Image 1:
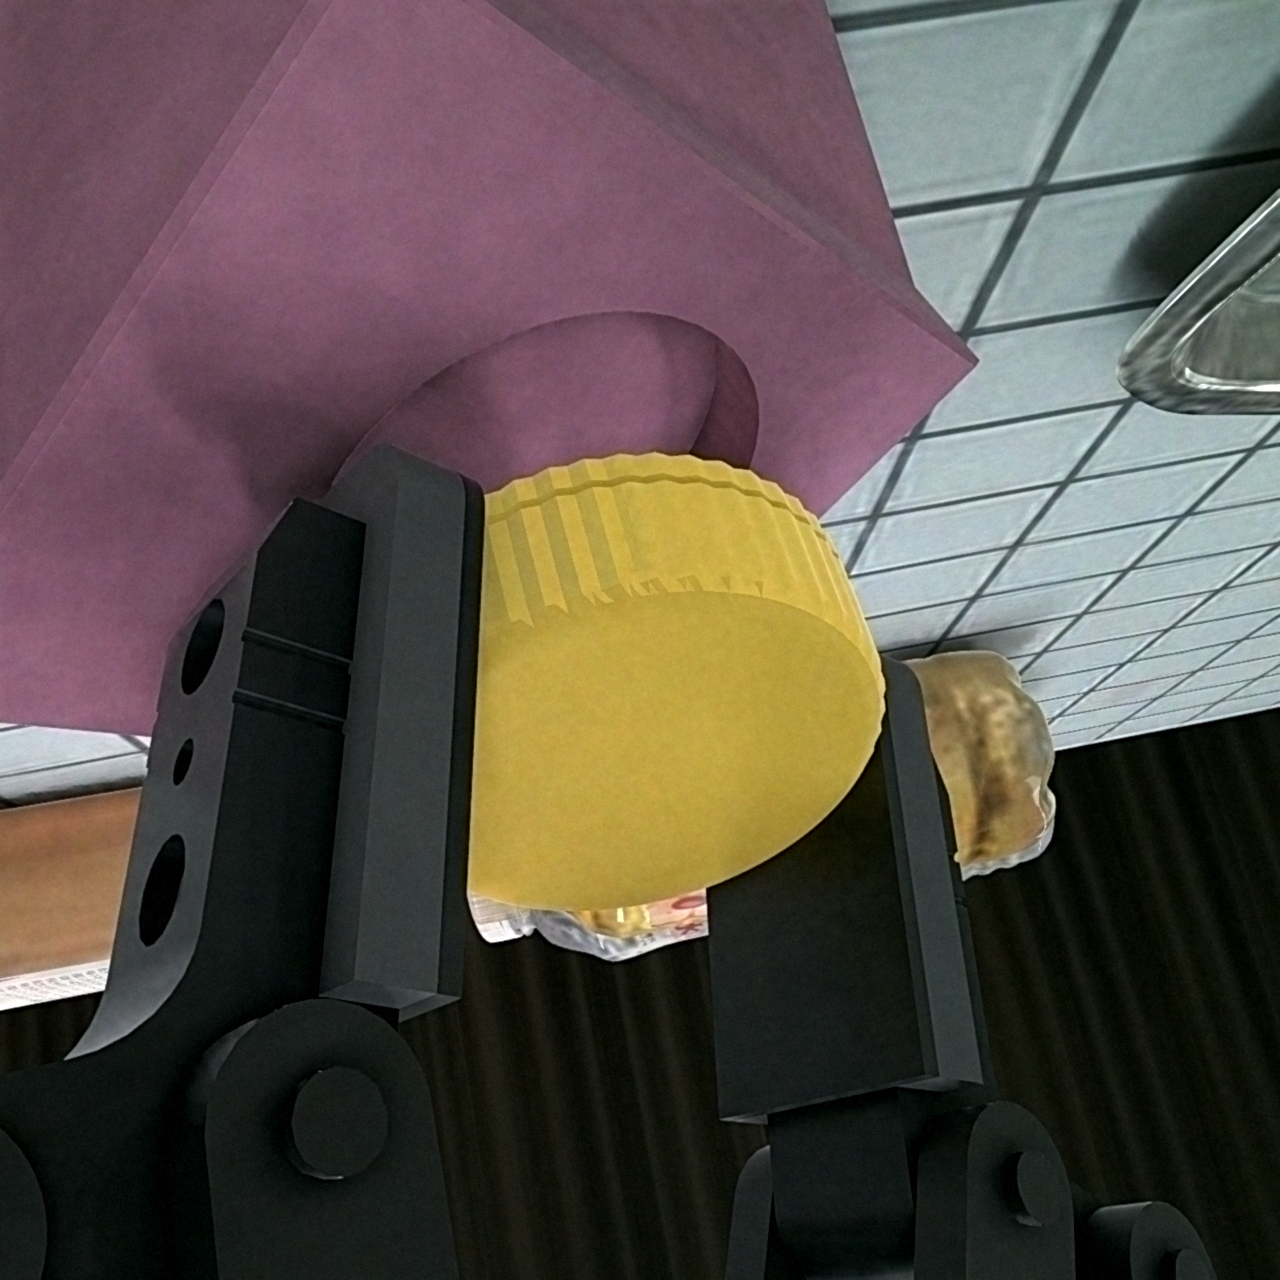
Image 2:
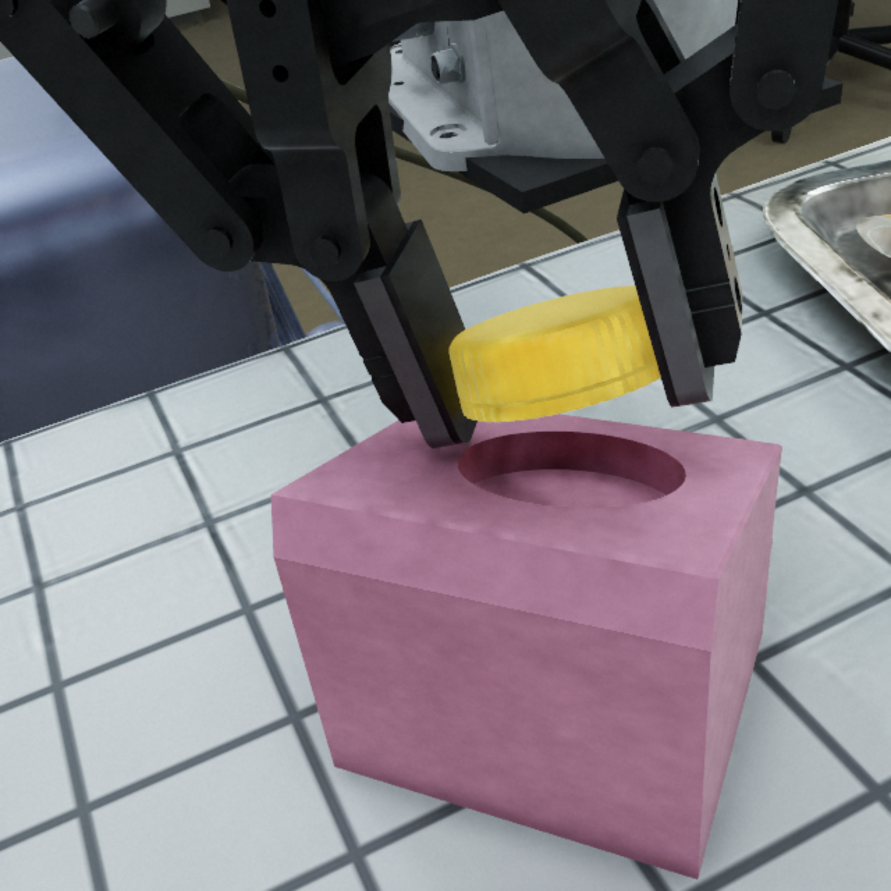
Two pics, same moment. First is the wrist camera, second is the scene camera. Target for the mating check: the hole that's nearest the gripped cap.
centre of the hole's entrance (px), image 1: (547,508)
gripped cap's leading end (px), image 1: (609,645)
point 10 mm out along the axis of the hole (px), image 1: (594,591)
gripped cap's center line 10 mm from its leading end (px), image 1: (634,738)
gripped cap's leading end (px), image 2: (568,386)
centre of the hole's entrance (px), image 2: (570,465)
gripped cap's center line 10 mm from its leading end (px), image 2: (555,333)
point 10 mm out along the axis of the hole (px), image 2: (573,414)
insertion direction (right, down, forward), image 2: [-0.01, 0.95, 0.32]
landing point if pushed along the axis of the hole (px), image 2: (564,466)
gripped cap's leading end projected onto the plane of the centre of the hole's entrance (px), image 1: (534,512)
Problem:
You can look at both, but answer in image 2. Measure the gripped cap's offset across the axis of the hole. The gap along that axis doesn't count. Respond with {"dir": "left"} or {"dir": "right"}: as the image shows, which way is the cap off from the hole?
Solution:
{"dir": "left"}
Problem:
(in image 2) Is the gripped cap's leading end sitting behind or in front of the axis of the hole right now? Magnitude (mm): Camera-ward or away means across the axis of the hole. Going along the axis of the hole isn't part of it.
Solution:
in front, 0.5 mm
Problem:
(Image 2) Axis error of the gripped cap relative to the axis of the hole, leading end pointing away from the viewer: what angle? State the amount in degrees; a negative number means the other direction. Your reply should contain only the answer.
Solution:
-2
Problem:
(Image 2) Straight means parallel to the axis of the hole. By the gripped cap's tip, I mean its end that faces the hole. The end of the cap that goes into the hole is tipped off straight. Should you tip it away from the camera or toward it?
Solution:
away
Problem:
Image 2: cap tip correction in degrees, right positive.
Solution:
-16
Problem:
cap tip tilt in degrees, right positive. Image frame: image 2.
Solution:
16
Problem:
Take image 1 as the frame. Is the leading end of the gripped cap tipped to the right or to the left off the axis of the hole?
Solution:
right
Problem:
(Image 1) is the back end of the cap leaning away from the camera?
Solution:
no
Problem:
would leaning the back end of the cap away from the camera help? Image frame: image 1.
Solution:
yes
